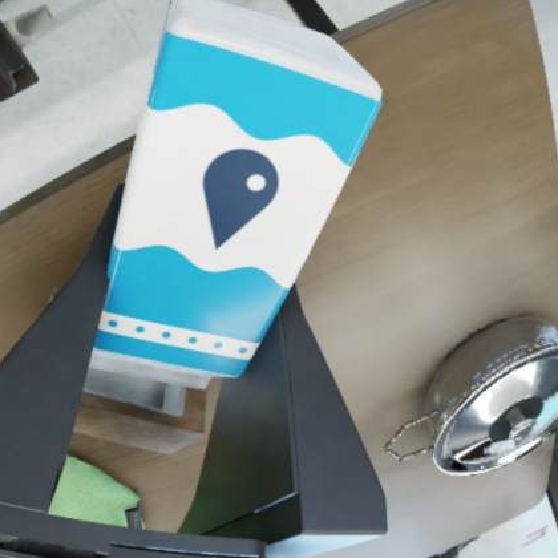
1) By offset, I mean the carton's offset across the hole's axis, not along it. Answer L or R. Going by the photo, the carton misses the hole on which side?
R
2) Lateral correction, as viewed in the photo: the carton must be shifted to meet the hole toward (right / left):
Left
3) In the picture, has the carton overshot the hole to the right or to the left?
It has overshot to the right.
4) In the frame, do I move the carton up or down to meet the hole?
up
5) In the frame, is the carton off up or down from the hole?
down
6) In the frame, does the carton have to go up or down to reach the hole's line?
It has to go up in the frame.
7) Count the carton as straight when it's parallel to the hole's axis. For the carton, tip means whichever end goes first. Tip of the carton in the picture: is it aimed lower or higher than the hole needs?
lower
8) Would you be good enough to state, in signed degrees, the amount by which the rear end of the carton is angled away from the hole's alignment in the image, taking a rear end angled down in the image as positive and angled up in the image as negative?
-15.5°
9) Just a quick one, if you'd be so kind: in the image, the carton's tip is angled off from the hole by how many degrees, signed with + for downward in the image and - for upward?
+15.5°
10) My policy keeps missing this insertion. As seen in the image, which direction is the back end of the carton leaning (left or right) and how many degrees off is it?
Left, 6.2 degrees
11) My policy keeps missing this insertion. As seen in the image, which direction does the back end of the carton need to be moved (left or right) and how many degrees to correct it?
Right, 6.2 degrees
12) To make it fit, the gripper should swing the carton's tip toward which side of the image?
Left
